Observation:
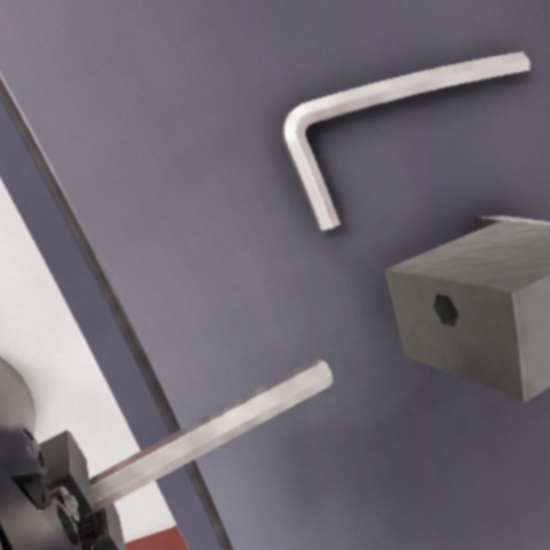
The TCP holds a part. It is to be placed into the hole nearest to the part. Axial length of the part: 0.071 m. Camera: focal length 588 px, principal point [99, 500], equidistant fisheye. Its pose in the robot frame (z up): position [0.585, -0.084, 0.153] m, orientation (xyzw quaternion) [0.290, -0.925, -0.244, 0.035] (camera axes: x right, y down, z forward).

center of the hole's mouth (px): [445, 310]
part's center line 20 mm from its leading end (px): [225, 423]
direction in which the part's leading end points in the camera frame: [0.88, -0.47, -0.08]
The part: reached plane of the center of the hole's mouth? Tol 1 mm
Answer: no
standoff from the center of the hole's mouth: 33.2 mm
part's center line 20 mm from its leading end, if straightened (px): [226, 420]
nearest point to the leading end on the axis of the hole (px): [316, 374]
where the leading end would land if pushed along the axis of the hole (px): [456, 304]
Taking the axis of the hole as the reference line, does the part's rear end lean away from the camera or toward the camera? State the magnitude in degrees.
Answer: 5° away
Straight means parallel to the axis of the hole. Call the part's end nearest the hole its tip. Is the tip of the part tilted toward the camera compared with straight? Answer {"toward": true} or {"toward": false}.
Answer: {"toward": true}
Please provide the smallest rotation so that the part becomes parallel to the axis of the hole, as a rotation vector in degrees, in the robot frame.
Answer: [4, -2, -3]
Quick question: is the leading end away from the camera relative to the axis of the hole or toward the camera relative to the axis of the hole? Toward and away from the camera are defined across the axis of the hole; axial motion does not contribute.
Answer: toward
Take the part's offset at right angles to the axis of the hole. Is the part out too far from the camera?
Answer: No
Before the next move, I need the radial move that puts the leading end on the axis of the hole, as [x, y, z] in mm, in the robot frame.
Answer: [-0.8, 1.8, -3.6]
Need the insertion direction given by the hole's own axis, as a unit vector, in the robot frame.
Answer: [-0.50, -0.81, -0.29]
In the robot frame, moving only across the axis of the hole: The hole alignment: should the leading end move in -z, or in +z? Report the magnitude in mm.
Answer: 3.6 mm -z
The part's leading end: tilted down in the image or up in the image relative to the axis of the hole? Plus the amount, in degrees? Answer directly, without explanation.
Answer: 1° up
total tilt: 5°
